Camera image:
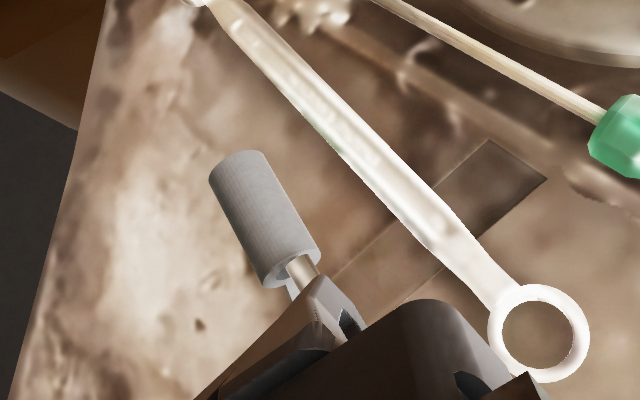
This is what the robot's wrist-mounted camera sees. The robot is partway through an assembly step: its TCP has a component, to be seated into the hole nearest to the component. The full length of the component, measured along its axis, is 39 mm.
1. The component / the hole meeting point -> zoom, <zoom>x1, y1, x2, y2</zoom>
<zoom>240, 220, 340, 320</zoom>
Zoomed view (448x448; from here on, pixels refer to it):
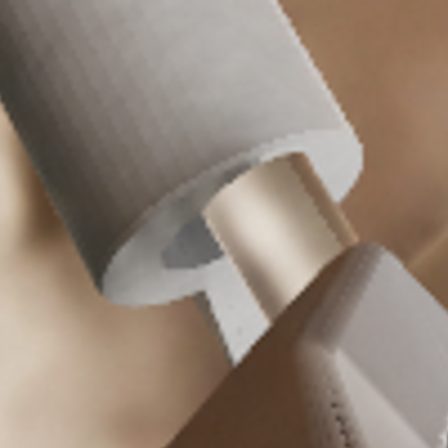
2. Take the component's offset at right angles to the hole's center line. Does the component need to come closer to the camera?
No.
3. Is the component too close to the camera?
Yes.
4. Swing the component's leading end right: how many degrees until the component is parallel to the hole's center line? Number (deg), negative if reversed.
+2
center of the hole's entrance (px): [233, 224]
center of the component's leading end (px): [254, 186]
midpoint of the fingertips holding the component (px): [372, 375]
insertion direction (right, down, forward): [-0.48, -0.78, 0.40]
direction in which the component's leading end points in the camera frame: [-0.51, -0.79, 0.34]
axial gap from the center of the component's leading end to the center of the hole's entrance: 3 mm
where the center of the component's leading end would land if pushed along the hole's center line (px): [235, 151]
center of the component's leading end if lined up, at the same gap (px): [252, 257]
